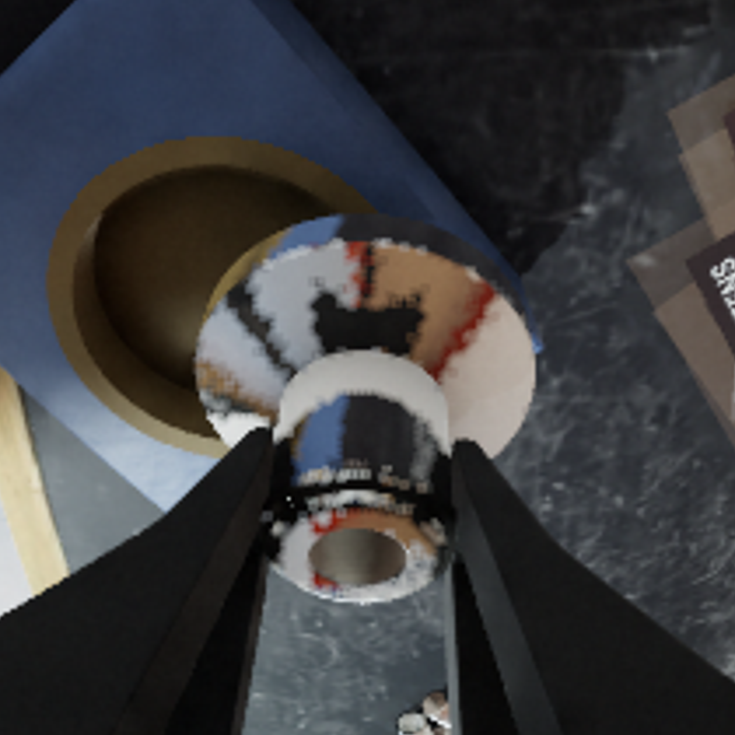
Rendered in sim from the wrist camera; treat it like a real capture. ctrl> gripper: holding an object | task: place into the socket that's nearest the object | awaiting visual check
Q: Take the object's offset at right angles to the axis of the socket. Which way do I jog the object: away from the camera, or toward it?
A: away
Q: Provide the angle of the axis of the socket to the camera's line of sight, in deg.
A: 32
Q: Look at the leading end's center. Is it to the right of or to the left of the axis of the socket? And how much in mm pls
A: 26 mm right
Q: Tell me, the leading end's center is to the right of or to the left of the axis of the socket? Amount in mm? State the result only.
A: 26 mm right
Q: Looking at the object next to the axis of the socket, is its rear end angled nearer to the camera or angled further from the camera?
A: Further
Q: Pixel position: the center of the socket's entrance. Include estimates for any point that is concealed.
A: [225, 317]
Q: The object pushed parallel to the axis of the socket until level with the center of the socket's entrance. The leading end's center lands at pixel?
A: [365, 306]
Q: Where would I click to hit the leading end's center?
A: [365, 358]
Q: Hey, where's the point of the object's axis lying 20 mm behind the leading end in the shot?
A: [362, 439]
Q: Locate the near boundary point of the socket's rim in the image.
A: [242, 167]
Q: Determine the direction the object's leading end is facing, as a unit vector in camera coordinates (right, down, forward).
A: [0.02, -0.44, 0.90]
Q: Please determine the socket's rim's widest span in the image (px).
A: 319
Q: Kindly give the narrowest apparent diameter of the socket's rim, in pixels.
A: 270
